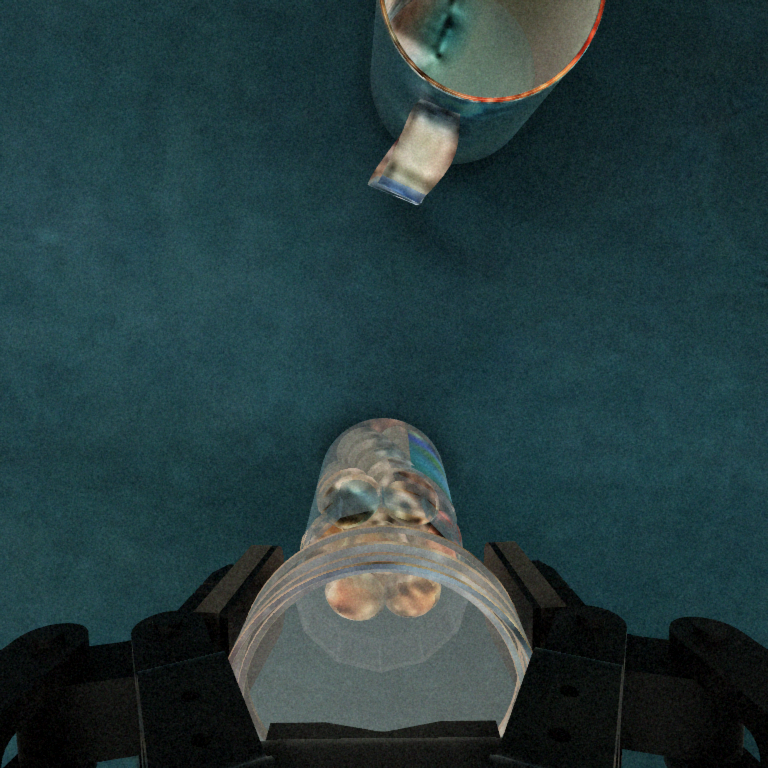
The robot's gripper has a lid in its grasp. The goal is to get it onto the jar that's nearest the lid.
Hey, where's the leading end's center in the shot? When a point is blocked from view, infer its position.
[382, 662]

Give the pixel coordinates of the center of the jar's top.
[381, 589]

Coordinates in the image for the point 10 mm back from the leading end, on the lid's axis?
[384, 693]

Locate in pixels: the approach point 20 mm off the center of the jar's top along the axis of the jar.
[384, 627]

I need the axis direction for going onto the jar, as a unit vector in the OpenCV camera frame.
[-0.03, -0.13, 0.99]

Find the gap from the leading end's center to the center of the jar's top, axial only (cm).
4.8

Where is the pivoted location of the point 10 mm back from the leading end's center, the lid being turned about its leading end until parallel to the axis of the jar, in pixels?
[384, 695]

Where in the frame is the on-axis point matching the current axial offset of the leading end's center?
[388, 704]

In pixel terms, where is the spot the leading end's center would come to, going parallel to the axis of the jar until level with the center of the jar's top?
[378, 558]

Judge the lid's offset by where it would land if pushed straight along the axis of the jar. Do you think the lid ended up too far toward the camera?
Yes

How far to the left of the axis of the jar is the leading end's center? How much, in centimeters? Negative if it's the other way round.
0.1

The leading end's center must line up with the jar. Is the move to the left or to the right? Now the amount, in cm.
0.1 cm right

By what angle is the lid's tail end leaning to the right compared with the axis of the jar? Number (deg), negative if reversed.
-0.4
